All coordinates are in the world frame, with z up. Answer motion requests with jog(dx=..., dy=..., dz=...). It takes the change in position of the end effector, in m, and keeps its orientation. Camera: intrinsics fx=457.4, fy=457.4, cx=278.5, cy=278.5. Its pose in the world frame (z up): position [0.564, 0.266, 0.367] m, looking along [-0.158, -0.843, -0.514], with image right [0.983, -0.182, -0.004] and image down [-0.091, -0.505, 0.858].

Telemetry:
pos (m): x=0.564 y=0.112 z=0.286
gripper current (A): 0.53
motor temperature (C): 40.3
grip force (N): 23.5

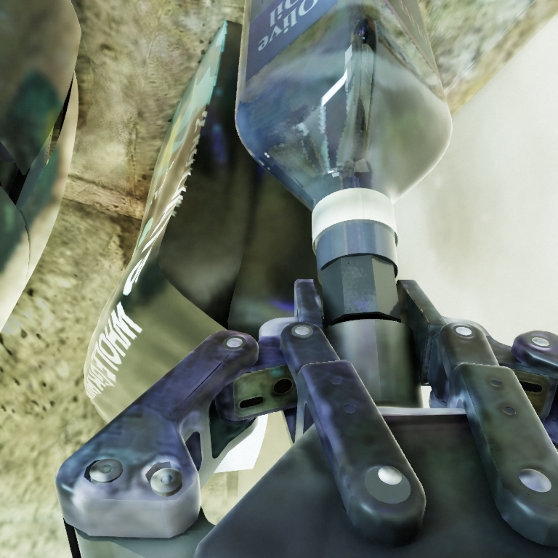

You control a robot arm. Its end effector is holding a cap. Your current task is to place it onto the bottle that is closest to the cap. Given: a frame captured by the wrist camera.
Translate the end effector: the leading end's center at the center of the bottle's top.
jog(dx=0.000, dy=0.000, dz=-0.003)
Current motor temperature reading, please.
40.3 C
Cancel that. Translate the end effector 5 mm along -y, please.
jog(dx=0.000, dy=-0.005, dz=0.000)
